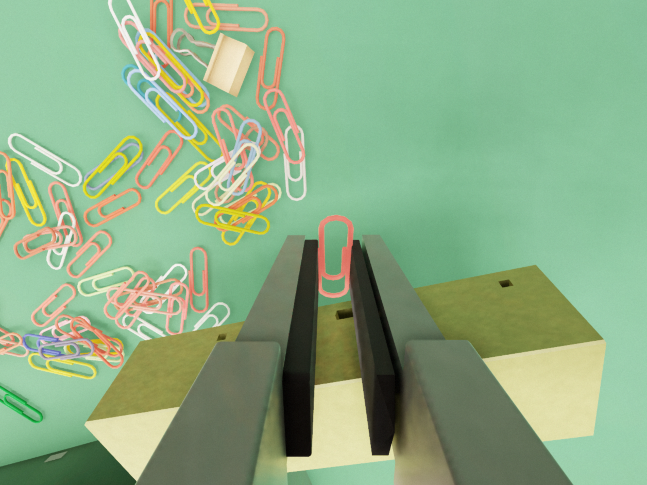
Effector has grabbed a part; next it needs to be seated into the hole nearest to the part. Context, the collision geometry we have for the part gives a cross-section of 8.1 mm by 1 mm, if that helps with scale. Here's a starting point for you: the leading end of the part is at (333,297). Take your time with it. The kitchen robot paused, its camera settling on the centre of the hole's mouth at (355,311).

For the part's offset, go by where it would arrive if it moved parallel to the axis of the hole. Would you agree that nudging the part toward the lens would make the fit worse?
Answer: No

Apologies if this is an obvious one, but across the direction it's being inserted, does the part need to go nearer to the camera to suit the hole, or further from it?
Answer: nearer

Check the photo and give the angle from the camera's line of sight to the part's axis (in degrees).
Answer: 36 degrees

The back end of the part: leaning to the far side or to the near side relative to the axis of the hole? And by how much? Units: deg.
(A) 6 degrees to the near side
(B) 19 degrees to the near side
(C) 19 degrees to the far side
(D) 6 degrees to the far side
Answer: B

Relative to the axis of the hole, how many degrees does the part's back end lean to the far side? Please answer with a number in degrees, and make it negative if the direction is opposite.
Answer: -19

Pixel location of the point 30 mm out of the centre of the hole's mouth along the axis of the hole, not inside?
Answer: (325,209)

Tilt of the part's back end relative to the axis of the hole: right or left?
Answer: Right

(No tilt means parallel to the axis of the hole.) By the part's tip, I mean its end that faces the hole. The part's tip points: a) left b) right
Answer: a

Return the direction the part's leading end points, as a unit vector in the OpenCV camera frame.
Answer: [0.01, 0.70, 0.71]

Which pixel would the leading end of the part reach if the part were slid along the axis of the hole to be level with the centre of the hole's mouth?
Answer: (338,314)
